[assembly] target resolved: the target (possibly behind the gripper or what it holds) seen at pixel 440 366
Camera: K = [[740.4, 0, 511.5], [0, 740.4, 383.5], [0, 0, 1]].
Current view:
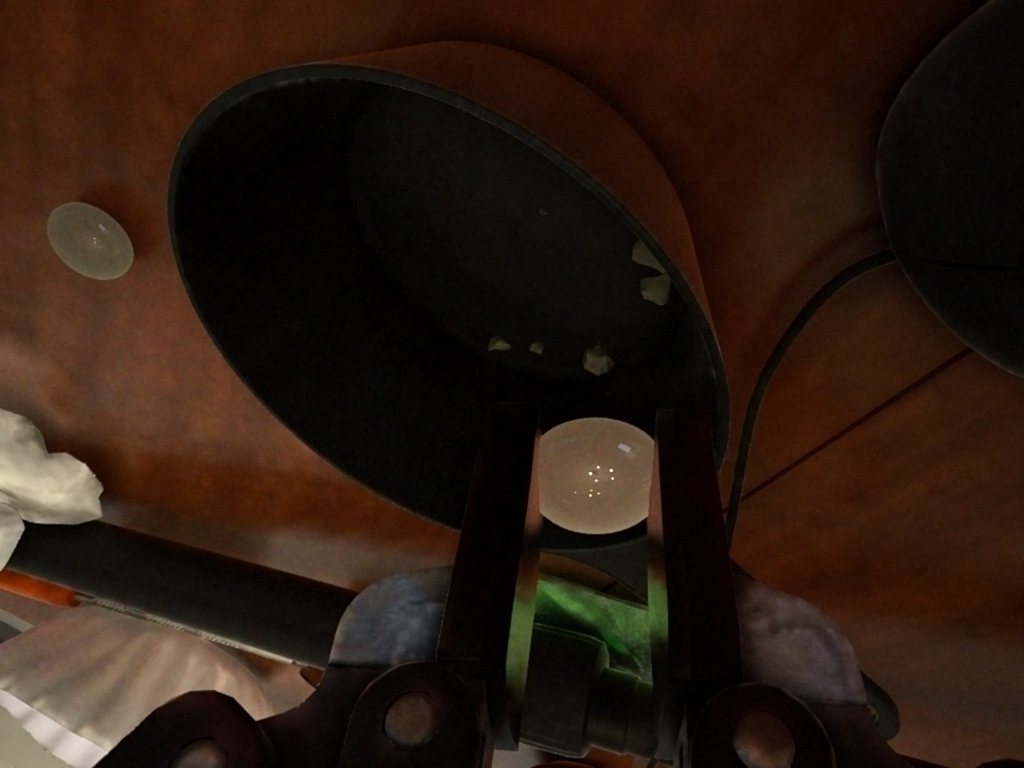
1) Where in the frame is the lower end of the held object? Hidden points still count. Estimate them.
(595, 454)
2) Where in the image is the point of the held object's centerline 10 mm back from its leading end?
(594, 510)
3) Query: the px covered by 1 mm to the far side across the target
4.5
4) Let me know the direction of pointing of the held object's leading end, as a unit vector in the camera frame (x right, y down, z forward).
[0.10, -0.67, 0.74]
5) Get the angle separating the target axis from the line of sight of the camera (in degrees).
48°
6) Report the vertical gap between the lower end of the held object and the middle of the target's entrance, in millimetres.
6.2 mm
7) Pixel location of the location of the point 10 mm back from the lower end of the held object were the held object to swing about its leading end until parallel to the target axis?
(578, 508)
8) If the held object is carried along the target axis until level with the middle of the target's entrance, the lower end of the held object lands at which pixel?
(605, 424)
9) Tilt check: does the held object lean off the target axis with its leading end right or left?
Left
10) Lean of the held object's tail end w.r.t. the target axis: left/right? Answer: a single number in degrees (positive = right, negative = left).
11
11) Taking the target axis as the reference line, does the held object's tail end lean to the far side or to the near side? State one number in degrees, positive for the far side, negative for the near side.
-5
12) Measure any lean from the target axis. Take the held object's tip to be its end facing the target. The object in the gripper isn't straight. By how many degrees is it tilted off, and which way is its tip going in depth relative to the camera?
5°, tip away from the camera
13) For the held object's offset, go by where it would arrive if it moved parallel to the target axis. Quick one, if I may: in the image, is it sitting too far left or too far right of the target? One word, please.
right
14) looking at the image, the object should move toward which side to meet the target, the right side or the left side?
the left side
